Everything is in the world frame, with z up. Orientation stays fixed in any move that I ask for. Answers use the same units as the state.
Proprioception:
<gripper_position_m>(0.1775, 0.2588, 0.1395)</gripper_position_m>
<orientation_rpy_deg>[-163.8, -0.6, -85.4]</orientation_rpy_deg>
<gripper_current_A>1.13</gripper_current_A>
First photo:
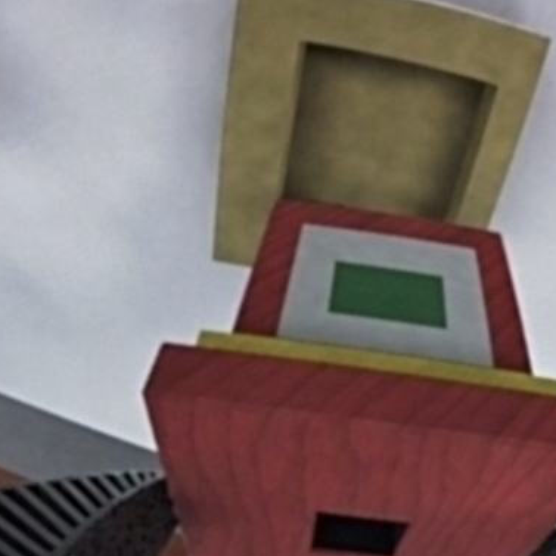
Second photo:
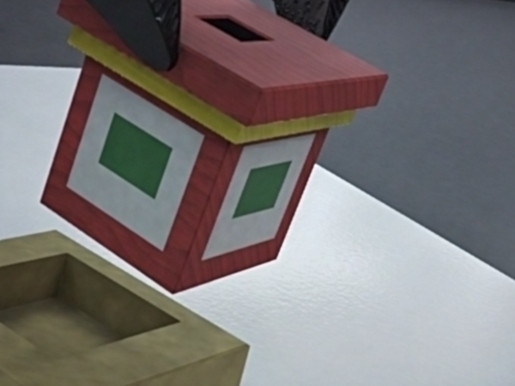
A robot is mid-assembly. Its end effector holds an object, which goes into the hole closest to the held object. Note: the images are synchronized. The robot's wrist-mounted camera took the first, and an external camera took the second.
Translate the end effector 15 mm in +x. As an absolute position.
(0.1925, 0.2588, 0.1395)
